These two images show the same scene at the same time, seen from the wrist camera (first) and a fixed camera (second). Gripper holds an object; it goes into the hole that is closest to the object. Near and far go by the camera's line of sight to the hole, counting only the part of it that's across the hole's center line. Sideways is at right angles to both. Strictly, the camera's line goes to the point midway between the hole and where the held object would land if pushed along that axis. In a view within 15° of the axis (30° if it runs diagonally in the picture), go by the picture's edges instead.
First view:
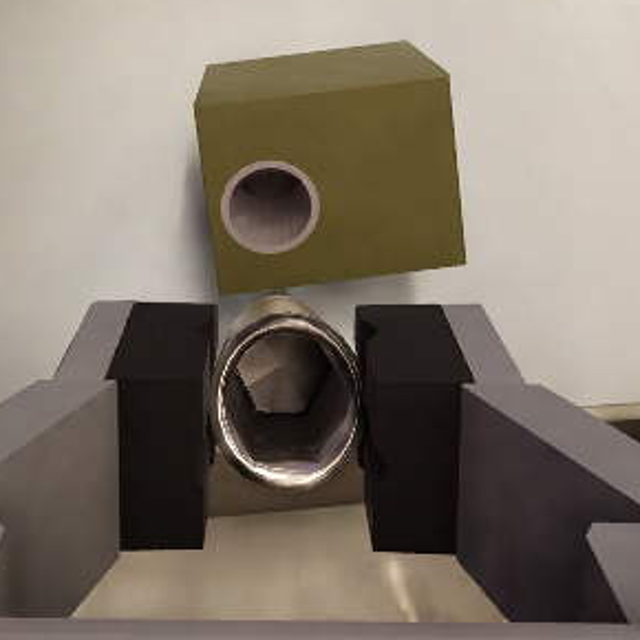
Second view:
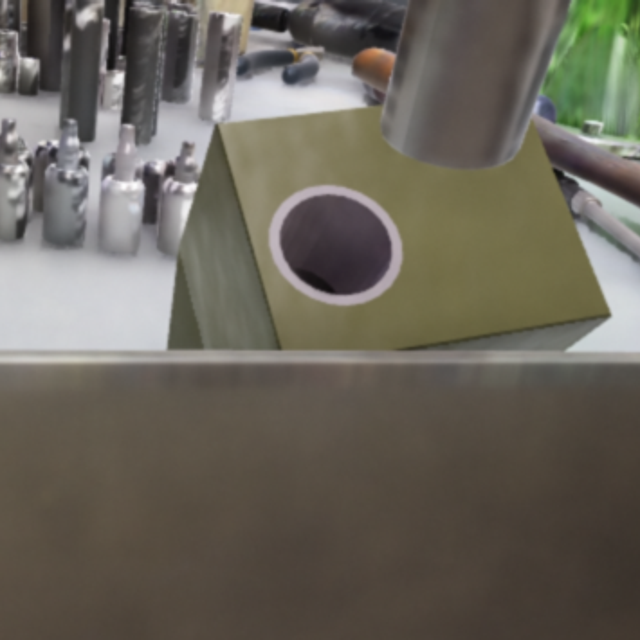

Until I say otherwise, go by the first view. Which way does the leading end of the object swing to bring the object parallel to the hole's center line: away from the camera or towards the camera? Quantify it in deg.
28 deg towards

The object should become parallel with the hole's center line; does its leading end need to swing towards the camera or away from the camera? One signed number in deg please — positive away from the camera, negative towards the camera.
-28

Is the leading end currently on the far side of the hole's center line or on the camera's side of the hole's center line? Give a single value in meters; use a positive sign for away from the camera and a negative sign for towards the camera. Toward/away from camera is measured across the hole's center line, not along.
0.0079

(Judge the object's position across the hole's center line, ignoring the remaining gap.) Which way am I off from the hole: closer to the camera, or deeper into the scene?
Deeper into the scene.
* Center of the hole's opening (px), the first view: [270, 207]
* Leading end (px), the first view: [277, 348]
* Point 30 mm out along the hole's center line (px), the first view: [273, 272]
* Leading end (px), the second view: [447, 138]
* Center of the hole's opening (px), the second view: [336, 243]
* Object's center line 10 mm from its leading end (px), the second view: [470, 60]
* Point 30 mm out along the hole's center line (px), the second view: [400, 138]
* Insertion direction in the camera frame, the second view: [-0.13, 0.34, 0.93]
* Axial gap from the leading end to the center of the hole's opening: 0.0414 m
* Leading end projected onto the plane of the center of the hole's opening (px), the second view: [346, 286]
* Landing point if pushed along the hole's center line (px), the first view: [271, 239]

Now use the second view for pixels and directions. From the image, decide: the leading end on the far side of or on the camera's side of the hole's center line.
Camera's side
